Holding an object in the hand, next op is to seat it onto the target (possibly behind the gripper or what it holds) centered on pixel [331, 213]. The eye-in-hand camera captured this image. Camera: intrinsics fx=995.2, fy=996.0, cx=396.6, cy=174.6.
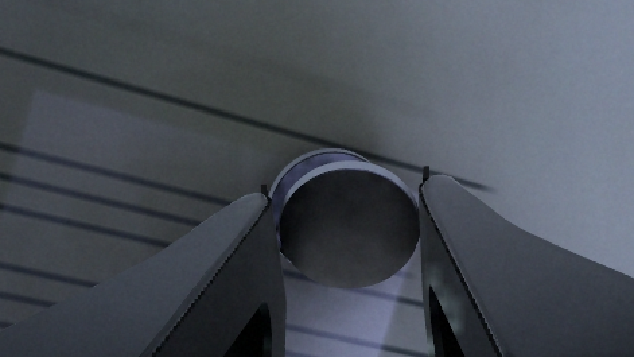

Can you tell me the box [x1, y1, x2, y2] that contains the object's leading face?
[280, 157, 418, 276]
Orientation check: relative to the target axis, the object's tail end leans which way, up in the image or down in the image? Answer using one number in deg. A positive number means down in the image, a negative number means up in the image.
15
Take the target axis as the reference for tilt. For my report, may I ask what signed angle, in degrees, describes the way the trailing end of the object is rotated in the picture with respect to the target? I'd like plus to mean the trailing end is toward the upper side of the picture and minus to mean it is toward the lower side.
-15°
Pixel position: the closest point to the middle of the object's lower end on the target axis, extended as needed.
(349, 235)
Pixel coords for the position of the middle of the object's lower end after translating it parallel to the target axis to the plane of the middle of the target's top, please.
(331, 198)
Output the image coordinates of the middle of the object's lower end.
(349, 219)
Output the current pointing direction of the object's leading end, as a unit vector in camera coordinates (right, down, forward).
[-0.06, -0.47, 0.88]
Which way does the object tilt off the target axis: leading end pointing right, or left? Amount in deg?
right, 12°
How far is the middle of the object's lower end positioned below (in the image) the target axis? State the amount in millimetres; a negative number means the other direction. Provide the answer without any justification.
-2.4
